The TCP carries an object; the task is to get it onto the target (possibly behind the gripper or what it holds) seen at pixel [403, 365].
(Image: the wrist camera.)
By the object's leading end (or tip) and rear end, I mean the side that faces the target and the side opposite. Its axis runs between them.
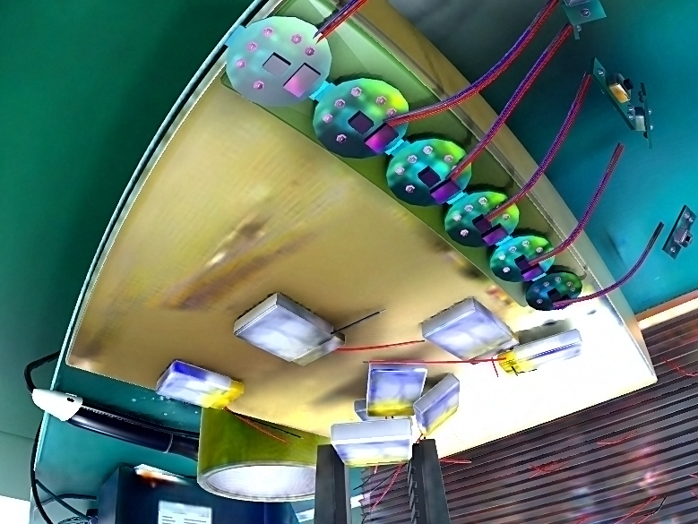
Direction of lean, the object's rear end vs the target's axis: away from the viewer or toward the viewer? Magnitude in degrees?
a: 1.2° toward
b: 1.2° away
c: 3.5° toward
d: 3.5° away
d

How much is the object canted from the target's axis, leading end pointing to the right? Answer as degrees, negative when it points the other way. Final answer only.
0.8
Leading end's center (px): [412, 453]

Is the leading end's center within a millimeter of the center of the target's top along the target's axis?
No
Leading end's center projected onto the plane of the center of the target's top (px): [403, 364]
